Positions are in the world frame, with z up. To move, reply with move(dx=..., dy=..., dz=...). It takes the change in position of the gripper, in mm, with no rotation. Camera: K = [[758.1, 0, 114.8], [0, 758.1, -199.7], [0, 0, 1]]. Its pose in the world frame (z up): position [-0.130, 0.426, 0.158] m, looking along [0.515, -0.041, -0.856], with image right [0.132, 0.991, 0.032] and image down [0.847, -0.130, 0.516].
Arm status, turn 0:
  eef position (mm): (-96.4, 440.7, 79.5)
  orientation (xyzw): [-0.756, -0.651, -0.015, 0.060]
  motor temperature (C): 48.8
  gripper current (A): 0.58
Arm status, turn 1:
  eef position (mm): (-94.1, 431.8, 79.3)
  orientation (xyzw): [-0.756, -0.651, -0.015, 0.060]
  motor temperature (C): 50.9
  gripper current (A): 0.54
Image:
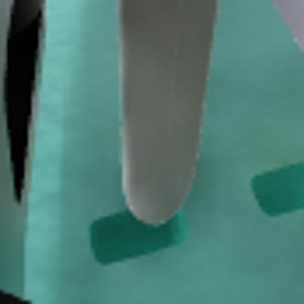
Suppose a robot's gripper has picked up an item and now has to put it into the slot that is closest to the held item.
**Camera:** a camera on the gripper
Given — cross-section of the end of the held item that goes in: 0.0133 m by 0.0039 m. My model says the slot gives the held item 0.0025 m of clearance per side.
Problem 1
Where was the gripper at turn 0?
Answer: (-96.4, 440.7, 79.5)
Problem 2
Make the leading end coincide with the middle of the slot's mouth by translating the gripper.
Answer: move(dx=12.1, dy=-4.3, dz=-4.8)
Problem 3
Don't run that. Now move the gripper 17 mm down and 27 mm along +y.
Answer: move(dx=0.0, dy=27.0, dz=-17.0)
